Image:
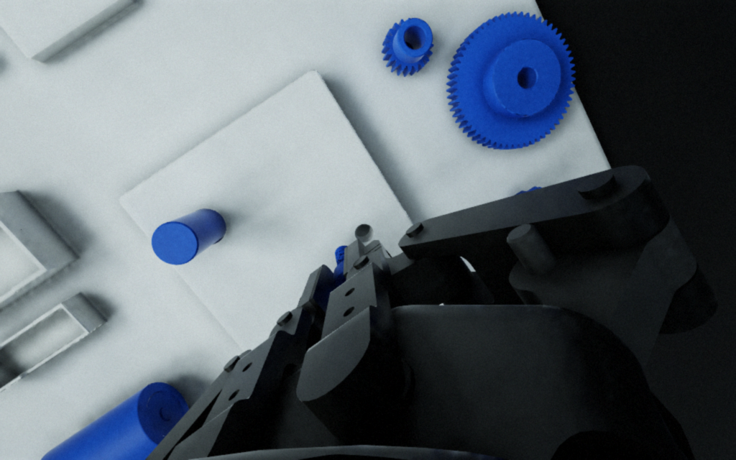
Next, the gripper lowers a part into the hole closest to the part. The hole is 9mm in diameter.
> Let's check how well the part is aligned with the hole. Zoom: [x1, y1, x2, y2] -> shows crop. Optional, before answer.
[300, 180, 410, 290]
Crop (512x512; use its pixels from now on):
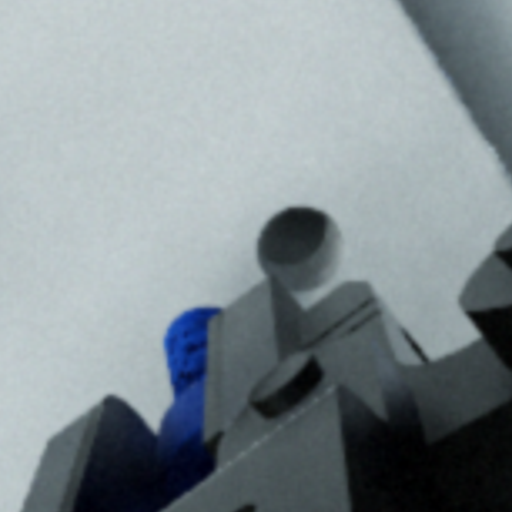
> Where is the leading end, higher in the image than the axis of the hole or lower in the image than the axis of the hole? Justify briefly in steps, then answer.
Leading end at (204, 340), hole at (301, 249)
Gap along the axis ≈ 6.4 mm
Pushed straight in, it lands at (200, 325)
Its miss has a component of 73.0 px toward the bottom of the picture
Scale that way ≈ 9.34 px/mm
Offset = 73.0 / 9.34 = 7.8 mm
Answer: lower
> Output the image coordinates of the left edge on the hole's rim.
(258, 250)
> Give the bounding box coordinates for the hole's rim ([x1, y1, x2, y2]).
[258, 207, 343, 291]
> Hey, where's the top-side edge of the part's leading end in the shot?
(204, 302)
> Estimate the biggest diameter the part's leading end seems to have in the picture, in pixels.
82 px
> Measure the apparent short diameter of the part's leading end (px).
73 px
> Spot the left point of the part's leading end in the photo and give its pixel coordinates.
(162, 342)
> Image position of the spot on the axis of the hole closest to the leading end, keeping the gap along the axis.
(308, 261)
